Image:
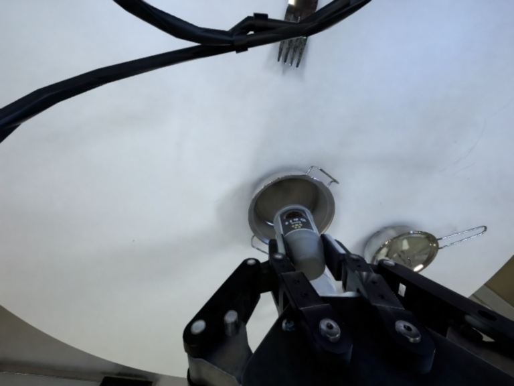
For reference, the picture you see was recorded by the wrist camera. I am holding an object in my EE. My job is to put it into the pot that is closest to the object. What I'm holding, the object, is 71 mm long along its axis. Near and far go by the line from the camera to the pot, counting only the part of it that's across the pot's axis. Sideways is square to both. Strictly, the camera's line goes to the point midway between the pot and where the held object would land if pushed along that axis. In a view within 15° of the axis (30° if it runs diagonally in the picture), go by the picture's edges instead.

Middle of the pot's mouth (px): [291, 215]
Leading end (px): [292, 221]
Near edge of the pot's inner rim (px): [276, 179]
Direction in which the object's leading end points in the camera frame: [0.02, -0.38, 0.93]
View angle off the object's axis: 33 degrees
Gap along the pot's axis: 3.6 mm
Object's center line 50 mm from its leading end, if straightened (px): [305, 253]
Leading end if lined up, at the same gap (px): [292, 217]
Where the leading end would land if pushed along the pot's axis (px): [292, 219]
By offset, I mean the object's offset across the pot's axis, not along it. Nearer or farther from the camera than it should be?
farther
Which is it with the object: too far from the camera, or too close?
Too far from the camera, 4.9 mm.
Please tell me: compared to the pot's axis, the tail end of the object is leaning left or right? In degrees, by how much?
Left, 2 degrees
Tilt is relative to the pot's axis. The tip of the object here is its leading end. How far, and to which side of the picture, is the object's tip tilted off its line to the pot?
2° to the right
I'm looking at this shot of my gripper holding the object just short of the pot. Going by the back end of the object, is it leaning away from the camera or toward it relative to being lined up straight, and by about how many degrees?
Toward the camera, 5°
